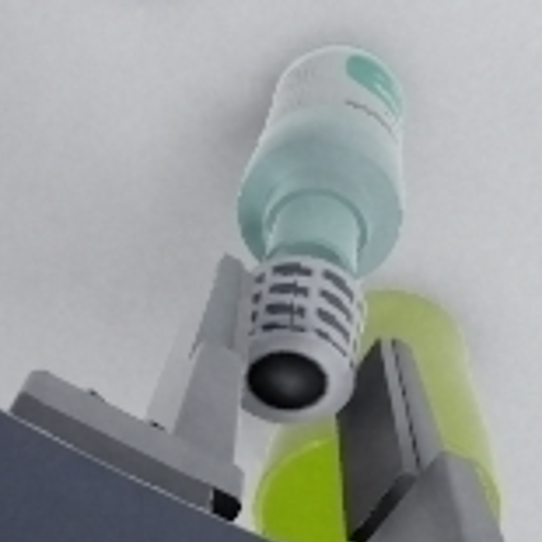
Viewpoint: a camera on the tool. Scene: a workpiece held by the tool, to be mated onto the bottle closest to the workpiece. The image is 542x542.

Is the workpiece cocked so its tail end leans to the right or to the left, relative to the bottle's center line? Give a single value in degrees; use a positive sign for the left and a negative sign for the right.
-1
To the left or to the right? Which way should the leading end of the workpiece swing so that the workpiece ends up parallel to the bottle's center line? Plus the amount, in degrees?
right, 1°
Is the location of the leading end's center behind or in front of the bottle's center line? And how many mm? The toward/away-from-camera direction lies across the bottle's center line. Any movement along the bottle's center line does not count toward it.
behind, 3.4 mm
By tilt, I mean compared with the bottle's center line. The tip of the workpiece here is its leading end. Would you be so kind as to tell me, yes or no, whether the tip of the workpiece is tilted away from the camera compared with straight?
No
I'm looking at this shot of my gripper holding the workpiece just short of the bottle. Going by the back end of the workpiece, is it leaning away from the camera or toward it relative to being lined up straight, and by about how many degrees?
Away from the camera, 6°
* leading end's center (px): (299, 308)
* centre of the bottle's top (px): (307, 276)
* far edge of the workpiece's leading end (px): (289, 356)
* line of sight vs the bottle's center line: 30°
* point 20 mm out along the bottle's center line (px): (297, 325)
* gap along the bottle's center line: 7.9 mm
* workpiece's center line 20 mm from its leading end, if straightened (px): (288, 361)
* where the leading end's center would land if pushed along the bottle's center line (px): (303, 290)
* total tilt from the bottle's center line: 6°
